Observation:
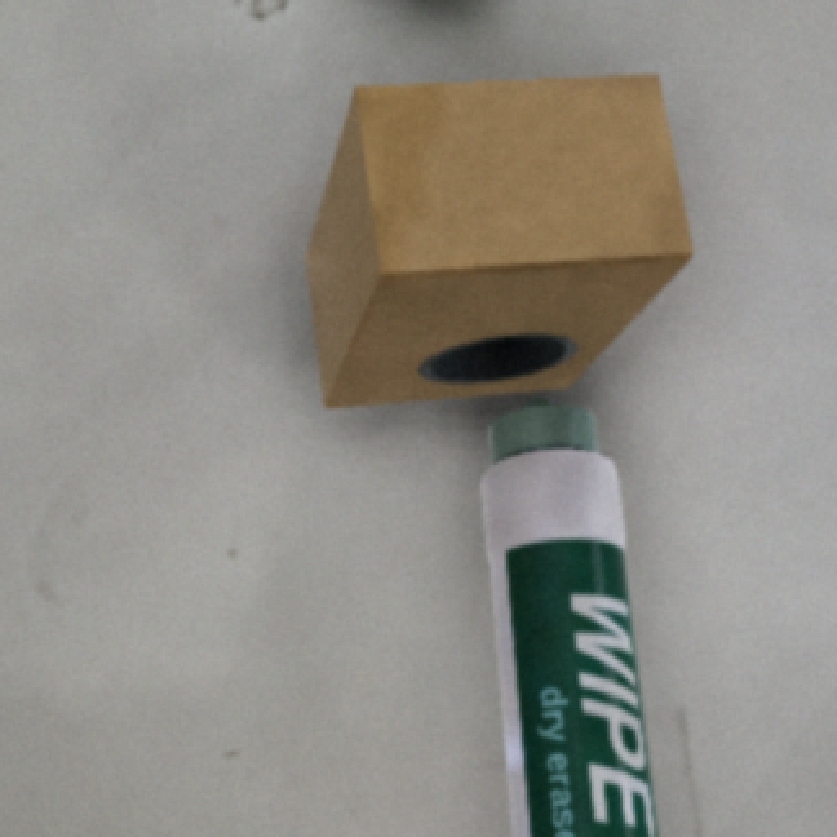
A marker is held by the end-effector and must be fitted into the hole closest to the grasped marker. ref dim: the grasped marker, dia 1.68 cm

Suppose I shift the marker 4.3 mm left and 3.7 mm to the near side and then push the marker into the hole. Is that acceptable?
No. Tilt the marker's tail end 3° right and 9° to the far side, pivoting on its leading end. Then make that move, and push it straight in.

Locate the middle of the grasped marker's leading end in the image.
(539, 398)

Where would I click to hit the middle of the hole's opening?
(498, 360)

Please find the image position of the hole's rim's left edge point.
(429, 371)

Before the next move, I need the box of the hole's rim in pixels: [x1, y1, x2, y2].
[429, 337, 567, 381]

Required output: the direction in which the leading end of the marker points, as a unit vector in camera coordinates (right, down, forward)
[-0.06, -0.91, 0.42]

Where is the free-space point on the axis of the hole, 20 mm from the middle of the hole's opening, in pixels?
(522, 516)

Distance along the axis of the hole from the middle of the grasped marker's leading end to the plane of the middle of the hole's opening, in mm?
4.7 mm

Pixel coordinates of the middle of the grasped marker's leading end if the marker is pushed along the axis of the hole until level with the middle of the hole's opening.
(533, 362)
